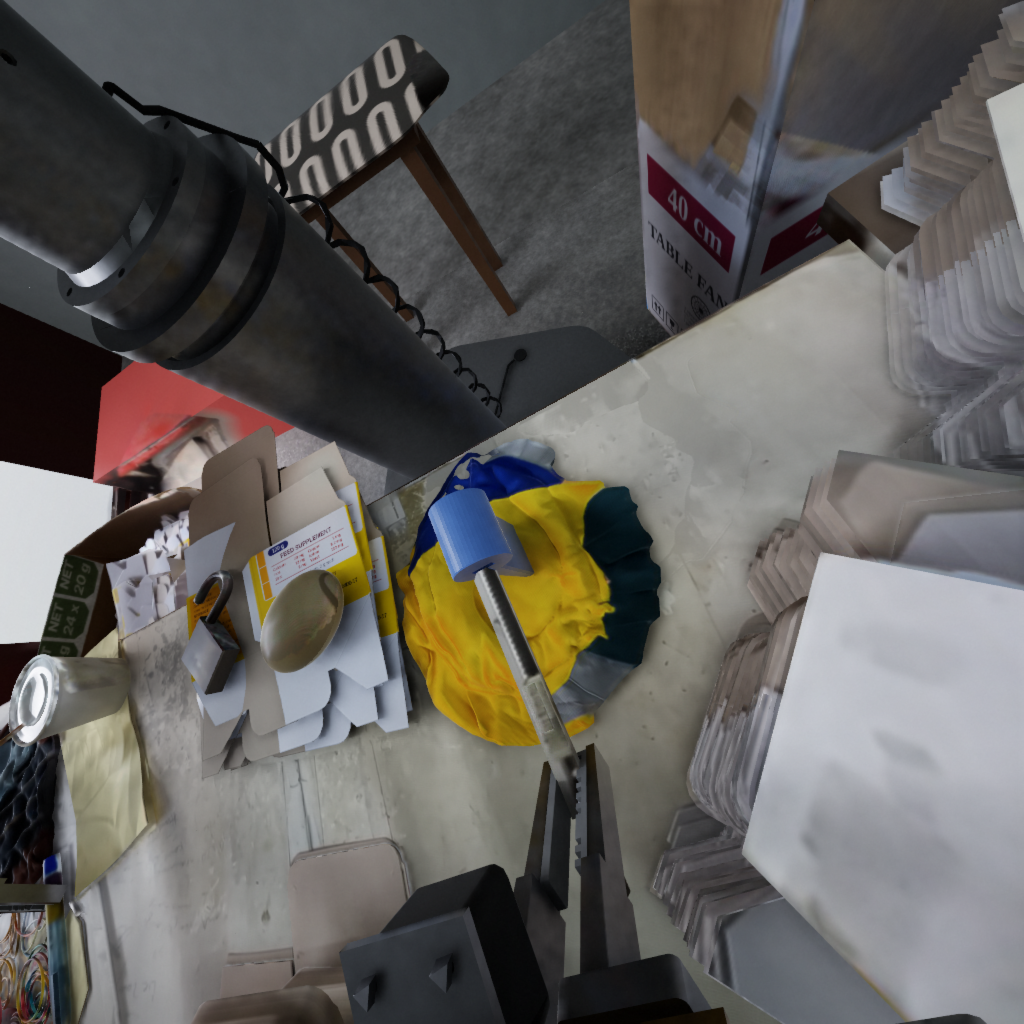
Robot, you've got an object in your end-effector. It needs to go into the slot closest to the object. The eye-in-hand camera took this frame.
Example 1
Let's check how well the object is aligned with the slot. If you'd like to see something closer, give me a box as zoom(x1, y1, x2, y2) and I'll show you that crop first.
zoom(420, 530, 540, 650)
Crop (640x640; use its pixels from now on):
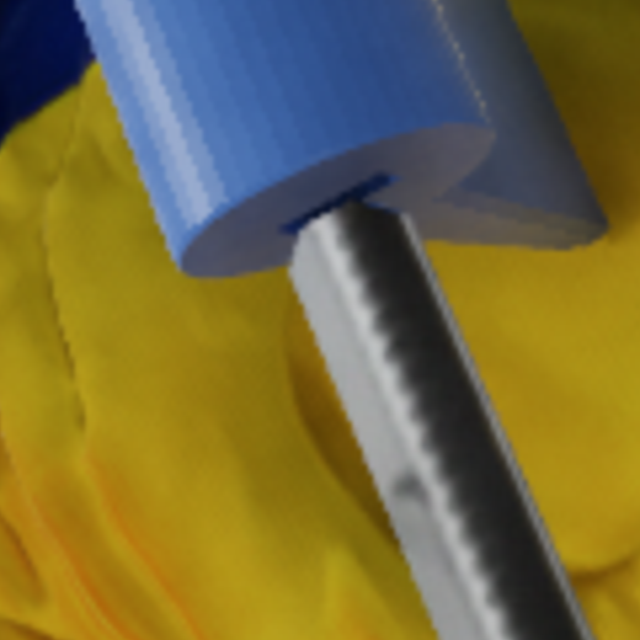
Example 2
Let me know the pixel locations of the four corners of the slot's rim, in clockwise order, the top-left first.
(274, 230), (380, 172), (403, 176), (299, 234)
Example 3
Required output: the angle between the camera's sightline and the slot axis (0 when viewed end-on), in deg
75°
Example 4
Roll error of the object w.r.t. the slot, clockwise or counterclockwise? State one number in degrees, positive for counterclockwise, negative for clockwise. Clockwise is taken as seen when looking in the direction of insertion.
+1
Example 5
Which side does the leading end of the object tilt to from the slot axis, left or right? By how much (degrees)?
Left, 1°
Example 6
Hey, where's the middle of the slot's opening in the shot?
(339, 203)
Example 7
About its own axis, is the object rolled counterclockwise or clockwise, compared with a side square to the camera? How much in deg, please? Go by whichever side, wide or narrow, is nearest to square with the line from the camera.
Counterclockwise, 23°
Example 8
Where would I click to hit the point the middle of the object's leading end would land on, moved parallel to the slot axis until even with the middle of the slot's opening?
(325, 184)
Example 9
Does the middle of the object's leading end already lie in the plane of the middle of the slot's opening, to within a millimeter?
No
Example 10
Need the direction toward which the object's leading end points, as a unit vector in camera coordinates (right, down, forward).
[-0.41, -0.85, 0.33]
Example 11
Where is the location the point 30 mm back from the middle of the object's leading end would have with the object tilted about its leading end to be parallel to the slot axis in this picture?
(479, 559)
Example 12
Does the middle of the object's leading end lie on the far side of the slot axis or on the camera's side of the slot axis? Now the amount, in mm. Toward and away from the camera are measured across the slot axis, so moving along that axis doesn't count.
Camera's side, 7.5 mm
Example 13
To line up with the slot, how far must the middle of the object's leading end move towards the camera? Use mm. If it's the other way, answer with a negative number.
-7.5
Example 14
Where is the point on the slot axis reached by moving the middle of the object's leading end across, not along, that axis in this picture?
(351, 232)
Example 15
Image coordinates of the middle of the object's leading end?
(337, 214)
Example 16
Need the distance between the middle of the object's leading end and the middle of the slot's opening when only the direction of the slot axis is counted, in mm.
2.8 mm
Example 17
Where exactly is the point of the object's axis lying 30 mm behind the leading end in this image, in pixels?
(483, 558)
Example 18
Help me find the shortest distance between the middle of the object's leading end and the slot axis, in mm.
7.6 mm
